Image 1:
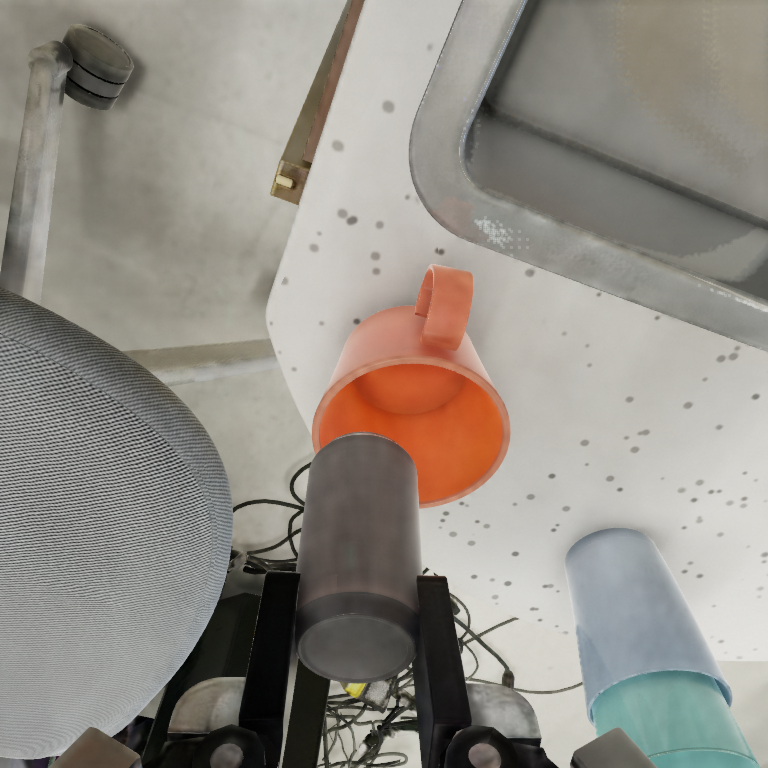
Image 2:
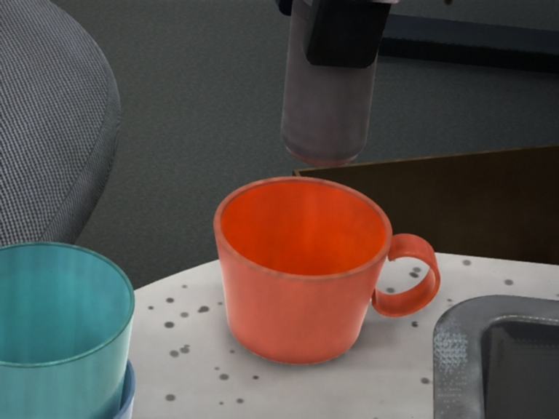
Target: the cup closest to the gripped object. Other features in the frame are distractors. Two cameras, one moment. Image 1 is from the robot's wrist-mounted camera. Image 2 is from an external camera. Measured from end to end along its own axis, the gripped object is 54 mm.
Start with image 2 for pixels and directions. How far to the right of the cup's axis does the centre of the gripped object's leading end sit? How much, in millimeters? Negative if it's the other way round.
3.5
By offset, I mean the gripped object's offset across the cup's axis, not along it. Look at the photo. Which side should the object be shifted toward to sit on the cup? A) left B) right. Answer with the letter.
A
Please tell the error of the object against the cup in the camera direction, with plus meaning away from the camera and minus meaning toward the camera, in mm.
+15.3 mm
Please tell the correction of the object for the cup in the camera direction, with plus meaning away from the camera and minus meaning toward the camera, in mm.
-15.3 mm
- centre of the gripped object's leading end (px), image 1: [363, 466]
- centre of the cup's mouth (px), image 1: [410, 440]
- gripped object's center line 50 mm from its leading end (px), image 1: [356, 634]
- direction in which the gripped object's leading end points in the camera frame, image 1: [0.00, -0.58, 0.81]
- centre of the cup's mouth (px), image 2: [303, 224]
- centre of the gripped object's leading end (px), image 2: [322, 146]
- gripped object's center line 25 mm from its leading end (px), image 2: [329, 79]
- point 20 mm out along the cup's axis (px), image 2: [308, 173]
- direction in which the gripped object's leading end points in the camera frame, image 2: [-0.08, 0.82, 0.57]
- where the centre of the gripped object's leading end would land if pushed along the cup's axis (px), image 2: [316, 199]
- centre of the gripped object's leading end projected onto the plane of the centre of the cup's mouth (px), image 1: [365, 416]
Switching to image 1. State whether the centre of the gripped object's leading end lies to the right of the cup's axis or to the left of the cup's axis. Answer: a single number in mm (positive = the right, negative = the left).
-13.0
